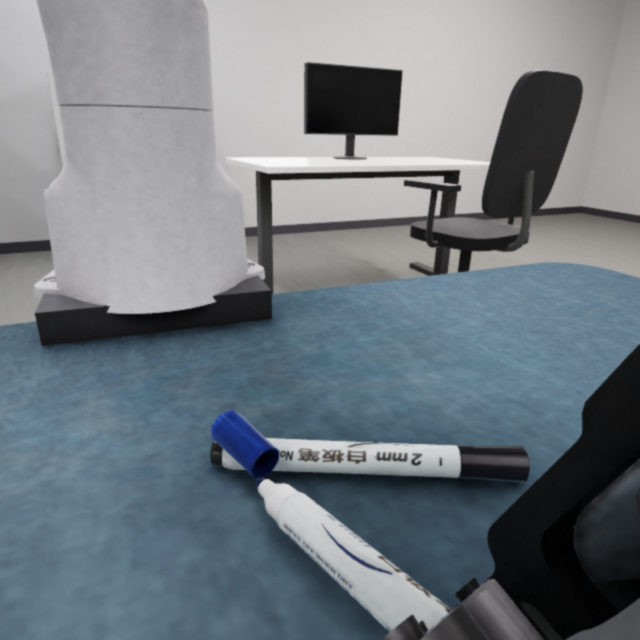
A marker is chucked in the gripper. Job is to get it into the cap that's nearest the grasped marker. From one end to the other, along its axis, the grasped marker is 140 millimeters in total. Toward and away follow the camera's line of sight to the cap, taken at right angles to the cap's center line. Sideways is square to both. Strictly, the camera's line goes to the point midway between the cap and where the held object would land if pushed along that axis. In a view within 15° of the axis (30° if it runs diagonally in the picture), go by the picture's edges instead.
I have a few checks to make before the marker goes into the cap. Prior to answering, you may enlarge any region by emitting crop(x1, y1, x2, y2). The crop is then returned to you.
crop(200, 430, 330, 560)
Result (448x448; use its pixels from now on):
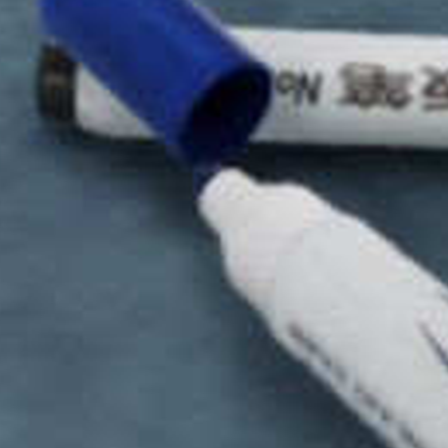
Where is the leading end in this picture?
(198,174)
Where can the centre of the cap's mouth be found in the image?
(227,114)
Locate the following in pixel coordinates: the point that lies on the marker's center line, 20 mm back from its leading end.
(289,252)
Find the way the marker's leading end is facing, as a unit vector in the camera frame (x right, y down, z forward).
[-0.60, -0.17, 0.78]
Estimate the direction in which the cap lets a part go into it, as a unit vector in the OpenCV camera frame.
[-0.68, -0.38, 0.63]
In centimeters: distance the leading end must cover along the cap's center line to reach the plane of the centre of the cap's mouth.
0.24 cm
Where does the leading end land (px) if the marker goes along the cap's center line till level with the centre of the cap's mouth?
(186,162)
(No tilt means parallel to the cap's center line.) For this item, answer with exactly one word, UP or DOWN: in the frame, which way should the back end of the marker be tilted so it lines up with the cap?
DOWN
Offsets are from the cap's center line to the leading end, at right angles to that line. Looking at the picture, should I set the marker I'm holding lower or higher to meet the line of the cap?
higher
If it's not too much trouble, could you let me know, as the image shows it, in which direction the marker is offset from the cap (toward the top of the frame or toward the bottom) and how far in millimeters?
Toward the bottom of the frame, 7.2 mm
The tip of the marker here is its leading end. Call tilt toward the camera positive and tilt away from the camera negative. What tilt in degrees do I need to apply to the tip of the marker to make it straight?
+15°
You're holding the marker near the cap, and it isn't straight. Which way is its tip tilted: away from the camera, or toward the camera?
away
